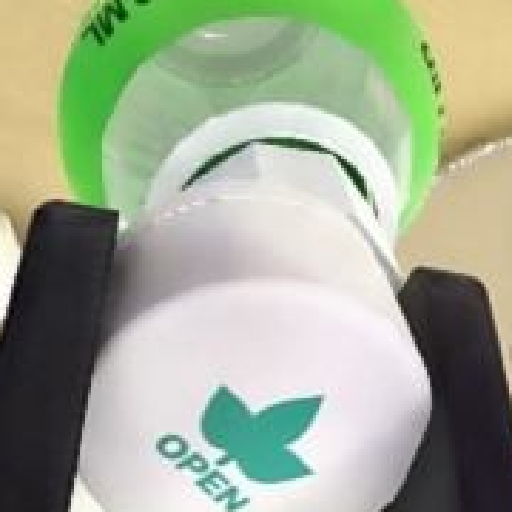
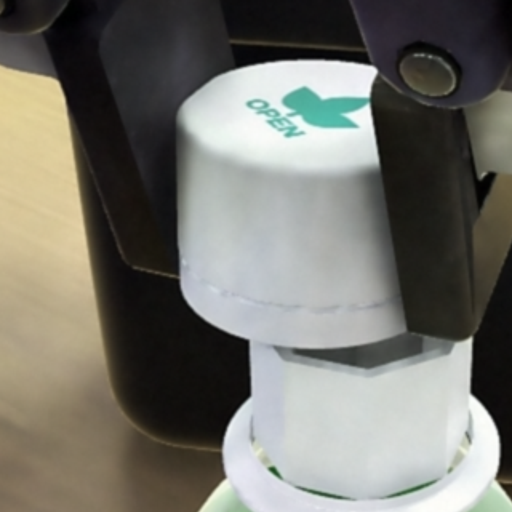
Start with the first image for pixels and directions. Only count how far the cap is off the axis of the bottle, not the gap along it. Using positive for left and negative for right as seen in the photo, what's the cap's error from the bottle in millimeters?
+5 mm

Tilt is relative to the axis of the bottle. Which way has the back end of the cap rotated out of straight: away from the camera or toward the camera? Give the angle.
Toward the camera, 3°

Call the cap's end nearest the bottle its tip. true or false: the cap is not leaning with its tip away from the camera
false

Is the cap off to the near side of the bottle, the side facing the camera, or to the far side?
near

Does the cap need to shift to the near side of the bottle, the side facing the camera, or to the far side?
far
